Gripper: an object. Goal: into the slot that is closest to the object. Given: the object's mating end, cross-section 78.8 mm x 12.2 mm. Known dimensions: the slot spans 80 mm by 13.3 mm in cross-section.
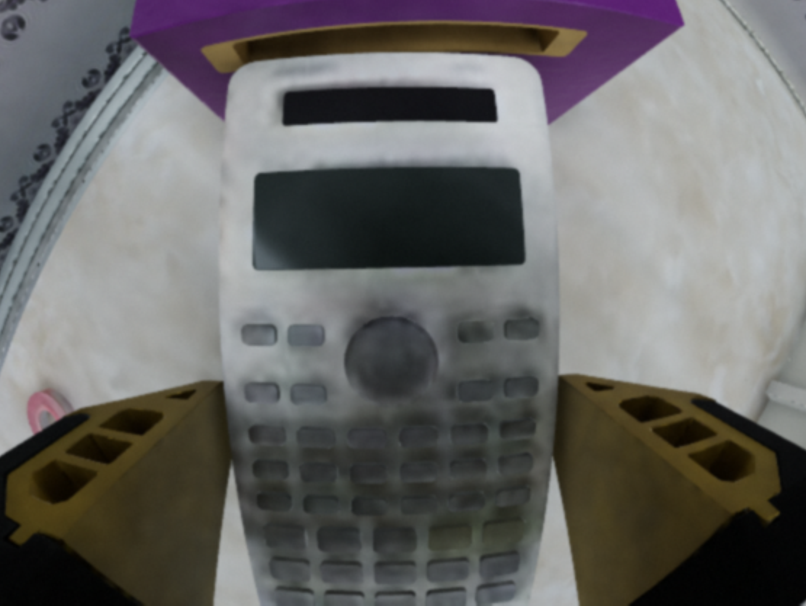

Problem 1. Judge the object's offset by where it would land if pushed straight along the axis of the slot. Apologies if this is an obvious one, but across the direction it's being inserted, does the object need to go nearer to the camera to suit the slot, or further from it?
nearer

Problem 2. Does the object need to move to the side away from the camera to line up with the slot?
No

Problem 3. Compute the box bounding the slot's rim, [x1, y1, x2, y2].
[230, 30, 561, 67]

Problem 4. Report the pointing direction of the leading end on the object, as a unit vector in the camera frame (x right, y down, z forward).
[-0.02, -1.00, 0.08]

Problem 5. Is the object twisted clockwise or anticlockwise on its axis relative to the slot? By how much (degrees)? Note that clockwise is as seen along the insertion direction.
Anticlockwise, 1°

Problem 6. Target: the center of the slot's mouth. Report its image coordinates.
x=400, y=38

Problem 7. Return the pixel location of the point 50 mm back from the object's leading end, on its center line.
x=389, y=258

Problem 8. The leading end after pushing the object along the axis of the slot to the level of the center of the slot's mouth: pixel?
x=383, y=53

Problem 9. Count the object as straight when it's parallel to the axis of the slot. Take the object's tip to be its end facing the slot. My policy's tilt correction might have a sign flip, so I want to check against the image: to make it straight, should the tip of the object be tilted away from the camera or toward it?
The tip should be tilted toward the camera.

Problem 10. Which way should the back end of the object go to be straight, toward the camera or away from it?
Away from the camera, by 5°.
